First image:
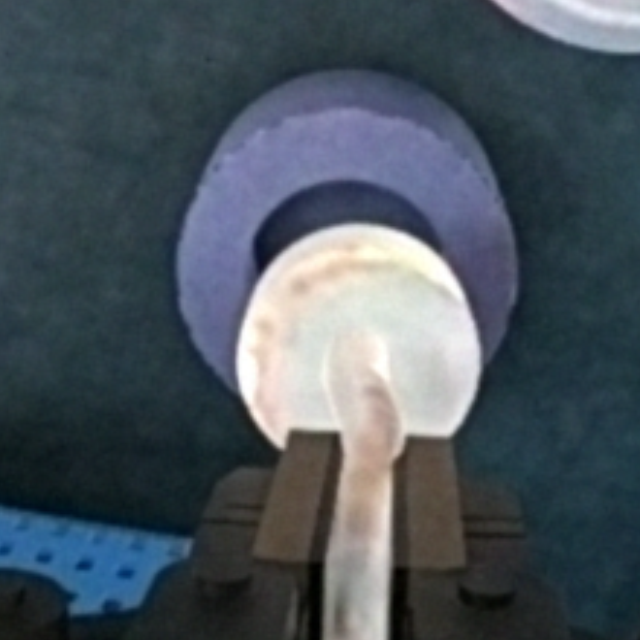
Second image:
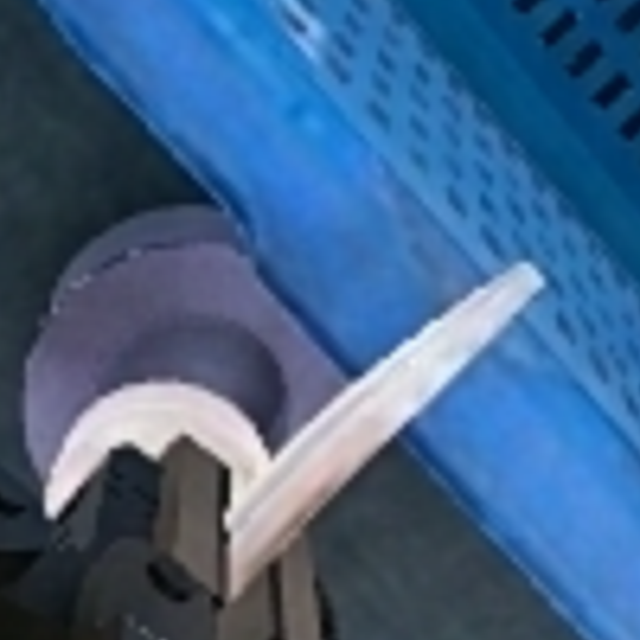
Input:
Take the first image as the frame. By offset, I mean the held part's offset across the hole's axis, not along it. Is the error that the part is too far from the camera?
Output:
No
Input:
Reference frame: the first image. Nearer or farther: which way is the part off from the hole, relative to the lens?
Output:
Nearer
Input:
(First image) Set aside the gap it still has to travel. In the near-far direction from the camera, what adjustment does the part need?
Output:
Move it farther from the camera.
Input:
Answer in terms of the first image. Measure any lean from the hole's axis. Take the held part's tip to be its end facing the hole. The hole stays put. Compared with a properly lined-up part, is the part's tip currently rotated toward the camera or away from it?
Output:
The tip is rotated 5° away from the camera.
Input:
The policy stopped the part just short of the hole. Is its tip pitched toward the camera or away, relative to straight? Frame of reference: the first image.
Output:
Its tip is pitched away from the camera.
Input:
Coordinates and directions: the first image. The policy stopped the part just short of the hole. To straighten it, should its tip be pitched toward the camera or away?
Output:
Its tip should be pitched toward the camera.
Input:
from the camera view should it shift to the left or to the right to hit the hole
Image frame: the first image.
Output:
to the left
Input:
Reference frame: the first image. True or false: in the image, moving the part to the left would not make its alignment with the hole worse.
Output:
True
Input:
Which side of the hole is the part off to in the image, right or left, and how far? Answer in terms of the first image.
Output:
Right, 2.1 mm
